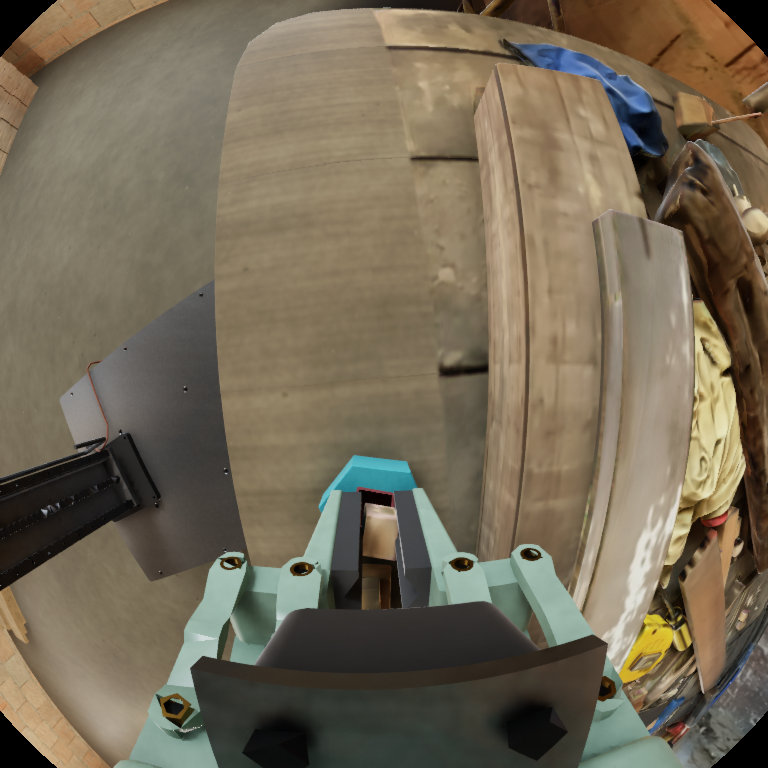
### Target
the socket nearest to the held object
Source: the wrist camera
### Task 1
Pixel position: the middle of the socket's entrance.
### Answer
(375, 514)

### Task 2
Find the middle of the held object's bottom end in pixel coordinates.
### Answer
(379, 525)

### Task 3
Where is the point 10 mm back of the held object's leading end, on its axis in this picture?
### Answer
(379, 536)

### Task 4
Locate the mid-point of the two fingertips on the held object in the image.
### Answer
(378, 516)

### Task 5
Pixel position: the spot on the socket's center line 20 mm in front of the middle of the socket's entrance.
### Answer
(375, 536)

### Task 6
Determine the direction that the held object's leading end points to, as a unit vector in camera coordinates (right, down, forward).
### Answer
[-0.04, -0.05, 1.00]

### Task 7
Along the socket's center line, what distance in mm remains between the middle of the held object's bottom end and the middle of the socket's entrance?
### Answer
2.5 mm

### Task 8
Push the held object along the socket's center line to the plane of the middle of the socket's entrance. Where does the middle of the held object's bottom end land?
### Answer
(379, 523)

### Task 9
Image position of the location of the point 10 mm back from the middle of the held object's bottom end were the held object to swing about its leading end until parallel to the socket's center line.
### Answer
(379, 536)

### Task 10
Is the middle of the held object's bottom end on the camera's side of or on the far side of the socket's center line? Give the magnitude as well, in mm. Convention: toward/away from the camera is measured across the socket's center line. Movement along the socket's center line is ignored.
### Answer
4.1 mm to the far side

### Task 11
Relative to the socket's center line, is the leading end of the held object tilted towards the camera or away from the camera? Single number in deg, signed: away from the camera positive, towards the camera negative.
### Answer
0
